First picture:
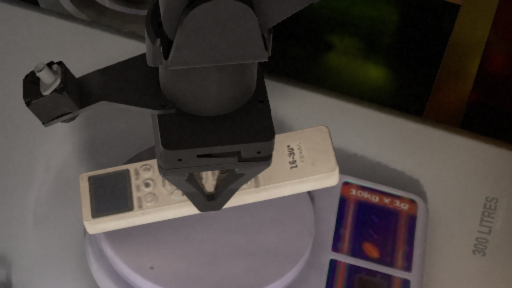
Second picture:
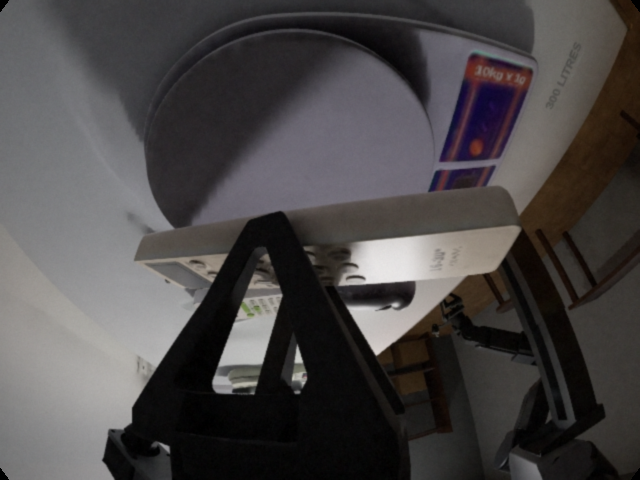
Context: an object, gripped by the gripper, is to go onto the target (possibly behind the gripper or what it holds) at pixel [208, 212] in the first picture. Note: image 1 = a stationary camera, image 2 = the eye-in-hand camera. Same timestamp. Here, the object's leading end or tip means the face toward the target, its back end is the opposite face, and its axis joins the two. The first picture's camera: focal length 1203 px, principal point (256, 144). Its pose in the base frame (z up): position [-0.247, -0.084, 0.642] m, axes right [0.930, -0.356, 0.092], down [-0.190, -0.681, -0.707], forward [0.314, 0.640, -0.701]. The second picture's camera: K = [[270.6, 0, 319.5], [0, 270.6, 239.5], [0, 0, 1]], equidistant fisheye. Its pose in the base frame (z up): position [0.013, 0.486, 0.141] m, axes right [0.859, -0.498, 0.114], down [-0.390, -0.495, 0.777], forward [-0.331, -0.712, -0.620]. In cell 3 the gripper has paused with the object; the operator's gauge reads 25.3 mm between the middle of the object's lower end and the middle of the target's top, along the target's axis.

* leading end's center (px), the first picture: (211, 188)
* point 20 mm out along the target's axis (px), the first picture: (210, 191)
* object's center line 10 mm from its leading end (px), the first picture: (208, 179)
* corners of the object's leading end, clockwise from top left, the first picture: (86, 190), (327, 141), (338, 186), (90, 236)
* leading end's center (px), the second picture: (296, 232)
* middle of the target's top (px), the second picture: (292, 191)
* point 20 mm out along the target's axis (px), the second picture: (294, 221)
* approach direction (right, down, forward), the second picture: [-0.11, -0.78, 0.62]
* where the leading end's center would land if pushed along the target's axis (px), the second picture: (293, 193)
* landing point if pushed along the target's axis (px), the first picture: (208, 214)
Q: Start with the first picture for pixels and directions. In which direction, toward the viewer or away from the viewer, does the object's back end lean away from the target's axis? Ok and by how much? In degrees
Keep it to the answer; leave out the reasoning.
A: 9° toward
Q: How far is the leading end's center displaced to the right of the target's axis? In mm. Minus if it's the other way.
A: 0
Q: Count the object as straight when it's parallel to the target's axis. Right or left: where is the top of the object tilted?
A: left
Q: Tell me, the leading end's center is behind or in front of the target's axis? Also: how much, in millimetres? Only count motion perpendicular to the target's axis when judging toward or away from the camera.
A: 2 mm in front
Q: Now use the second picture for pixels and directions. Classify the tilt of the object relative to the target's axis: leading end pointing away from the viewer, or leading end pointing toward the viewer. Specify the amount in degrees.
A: 10° toward
